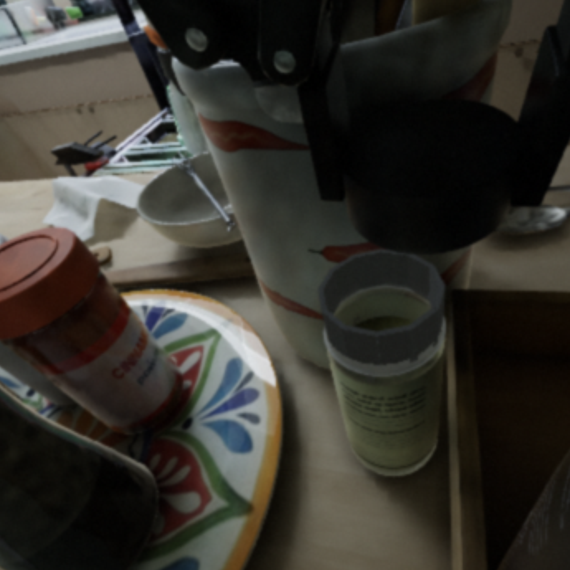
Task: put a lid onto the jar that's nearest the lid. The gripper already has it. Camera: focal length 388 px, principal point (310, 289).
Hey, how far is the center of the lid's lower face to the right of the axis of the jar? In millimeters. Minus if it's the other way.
16
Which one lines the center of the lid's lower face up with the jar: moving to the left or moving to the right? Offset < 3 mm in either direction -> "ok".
left
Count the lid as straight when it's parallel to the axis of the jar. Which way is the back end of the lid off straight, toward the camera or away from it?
Toward the camera, by 8°.
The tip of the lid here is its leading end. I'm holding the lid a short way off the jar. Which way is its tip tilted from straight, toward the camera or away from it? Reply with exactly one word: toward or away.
away
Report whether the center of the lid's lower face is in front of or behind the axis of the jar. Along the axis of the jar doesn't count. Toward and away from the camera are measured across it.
behind
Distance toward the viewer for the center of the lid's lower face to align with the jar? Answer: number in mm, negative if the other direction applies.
12
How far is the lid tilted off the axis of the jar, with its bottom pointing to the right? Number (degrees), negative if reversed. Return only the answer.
0
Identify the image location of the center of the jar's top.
(378, 286)
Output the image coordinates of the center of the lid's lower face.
(425, 198)
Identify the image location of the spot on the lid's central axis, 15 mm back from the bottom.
(426, 156)
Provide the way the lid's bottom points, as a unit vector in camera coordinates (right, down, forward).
[0.20, 0.62, 0.76]
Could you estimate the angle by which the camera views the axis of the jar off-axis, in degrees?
47
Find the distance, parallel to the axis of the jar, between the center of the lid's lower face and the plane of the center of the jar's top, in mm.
27 mm
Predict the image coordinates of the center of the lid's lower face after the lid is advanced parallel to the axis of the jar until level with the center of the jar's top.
(424, 263)
